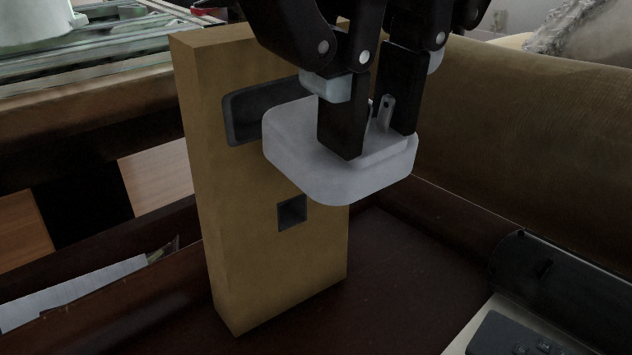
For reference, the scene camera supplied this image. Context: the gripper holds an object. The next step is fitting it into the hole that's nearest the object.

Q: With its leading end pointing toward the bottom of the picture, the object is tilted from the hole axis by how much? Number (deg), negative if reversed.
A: -4

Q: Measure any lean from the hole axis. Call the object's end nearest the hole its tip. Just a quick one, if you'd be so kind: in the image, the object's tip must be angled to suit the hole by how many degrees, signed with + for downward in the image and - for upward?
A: +4°

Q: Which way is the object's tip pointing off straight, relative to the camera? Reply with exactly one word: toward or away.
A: toward

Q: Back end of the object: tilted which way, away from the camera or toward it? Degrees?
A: Away from the camera, 5°

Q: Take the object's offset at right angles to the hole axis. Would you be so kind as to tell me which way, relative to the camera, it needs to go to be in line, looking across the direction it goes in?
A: Toward the camera

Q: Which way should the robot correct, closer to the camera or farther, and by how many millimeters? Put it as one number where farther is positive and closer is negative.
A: -2 mm
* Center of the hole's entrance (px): (288, 103)
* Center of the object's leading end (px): (301, 114)
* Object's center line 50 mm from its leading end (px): (369, 162)
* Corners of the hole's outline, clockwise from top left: (229, 93), (338, 67), (337, 112), (234, 143)
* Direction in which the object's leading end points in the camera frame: [-0.61, -0.50, 0.61]
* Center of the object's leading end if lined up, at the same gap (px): (300, 110)
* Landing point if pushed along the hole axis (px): (290, 107)
